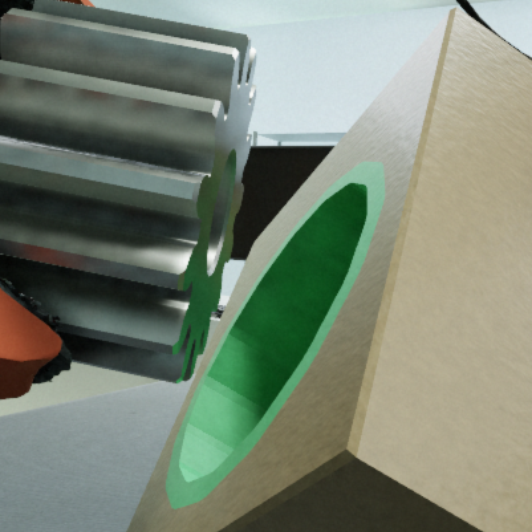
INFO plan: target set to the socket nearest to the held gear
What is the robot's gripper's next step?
Swing the held gear's back end 20° up in the image and 14° towards the camera, pivoting on its leading end. Move the held gear 0.0089 m down in the image and 0.0048 m away from the camera. Then slide it straight in.
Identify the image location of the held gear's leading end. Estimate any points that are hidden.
(222, 212)
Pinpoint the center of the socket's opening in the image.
(268, 324)
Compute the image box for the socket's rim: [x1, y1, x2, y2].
[180, 182, 367, 481]
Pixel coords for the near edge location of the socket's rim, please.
(303, 357)
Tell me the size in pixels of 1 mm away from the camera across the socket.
1.7
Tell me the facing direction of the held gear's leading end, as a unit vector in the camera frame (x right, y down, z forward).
[0.98, 0.19, -0.06]
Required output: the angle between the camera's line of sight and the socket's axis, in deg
77
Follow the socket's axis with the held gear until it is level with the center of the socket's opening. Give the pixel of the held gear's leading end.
(311, 268)
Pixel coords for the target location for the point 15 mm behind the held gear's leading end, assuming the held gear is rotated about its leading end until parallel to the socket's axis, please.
(115, 146)
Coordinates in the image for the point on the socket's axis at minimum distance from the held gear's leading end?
(182, 271)
